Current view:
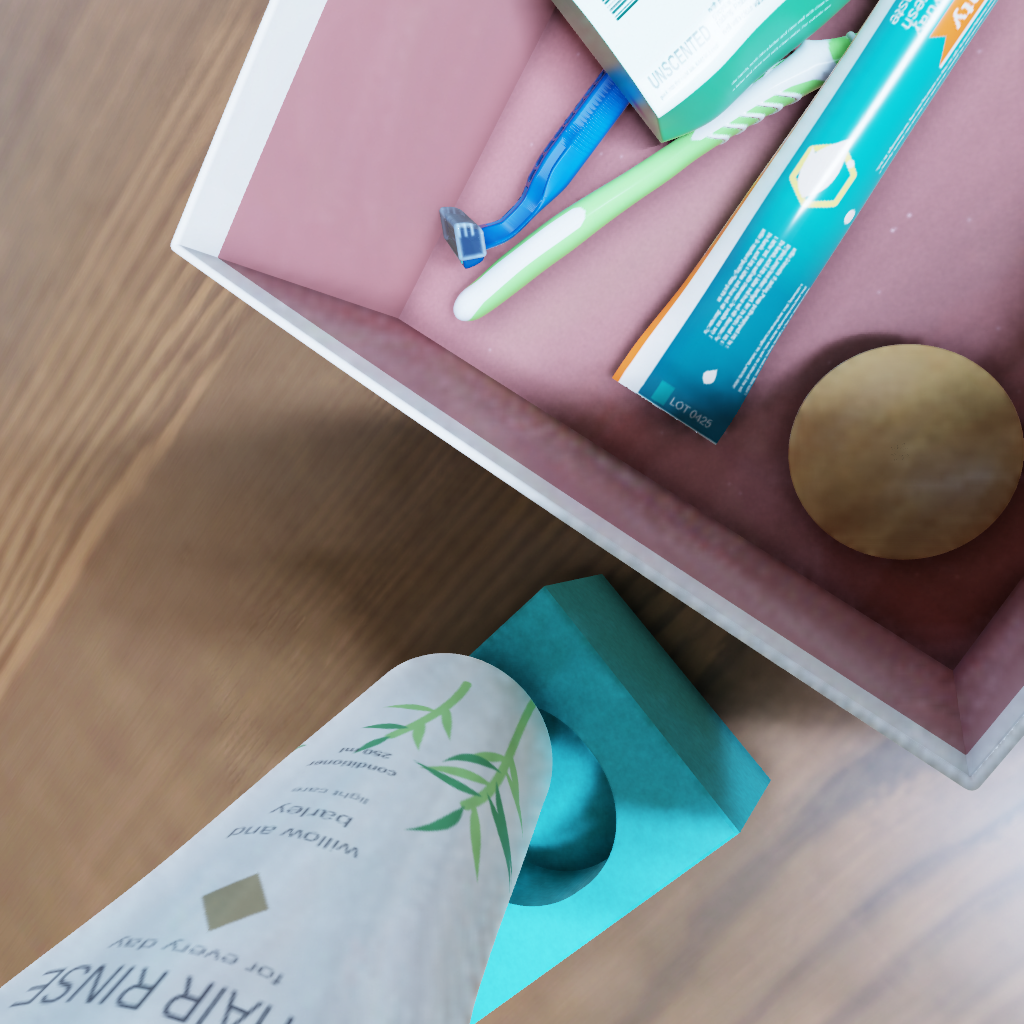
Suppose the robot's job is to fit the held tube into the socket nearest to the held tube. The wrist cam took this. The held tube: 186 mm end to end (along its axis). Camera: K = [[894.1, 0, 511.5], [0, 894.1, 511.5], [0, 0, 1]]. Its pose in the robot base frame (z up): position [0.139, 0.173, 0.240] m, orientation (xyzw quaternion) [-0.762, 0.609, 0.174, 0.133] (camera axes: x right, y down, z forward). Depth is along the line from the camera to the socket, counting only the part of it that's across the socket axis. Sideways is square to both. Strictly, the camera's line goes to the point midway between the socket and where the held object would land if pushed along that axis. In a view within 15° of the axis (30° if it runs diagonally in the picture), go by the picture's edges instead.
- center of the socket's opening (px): [514, 803]
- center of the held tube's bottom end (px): [454, 748]
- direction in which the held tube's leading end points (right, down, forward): [0.25, -0.15, 0.96]
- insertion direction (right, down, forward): [0.43, -0.01, 0.90]
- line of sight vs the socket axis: 31 deg
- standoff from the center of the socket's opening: 9 mm
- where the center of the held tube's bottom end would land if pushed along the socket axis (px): [473, 739]

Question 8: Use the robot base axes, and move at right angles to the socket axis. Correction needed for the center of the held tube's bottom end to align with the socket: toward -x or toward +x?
-x

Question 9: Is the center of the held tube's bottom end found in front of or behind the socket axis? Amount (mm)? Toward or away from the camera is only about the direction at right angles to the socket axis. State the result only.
behind, 1 mm

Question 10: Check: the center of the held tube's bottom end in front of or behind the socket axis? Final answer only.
behind

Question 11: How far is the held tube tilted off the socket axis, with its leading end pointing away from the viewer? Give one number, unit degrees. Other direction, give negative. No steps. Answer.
4

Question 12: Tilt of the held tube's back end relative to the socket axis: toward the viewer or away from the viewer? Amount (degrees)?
toward, 4 deg

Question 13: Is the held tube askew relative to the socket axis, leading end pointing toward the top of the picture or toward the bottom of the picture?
up

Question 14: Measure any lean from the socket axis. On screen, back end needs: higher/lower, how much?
Higher, 12°

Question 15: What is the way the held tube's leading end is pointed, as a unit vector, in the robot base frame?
[0.09, 0.21, -0.97]

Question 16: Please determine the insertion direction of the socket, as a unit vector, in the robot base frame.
[0.00, 0.00, -1.00]

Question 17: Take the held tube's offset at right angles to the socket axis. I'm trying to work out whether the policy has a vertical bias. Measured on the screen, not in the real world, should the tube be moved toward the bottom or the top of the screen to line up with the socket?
Bottom

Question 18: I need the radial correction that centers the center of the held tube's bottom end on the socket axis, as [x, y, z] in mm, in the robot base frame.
[-11.6, -14.2, 0.0]
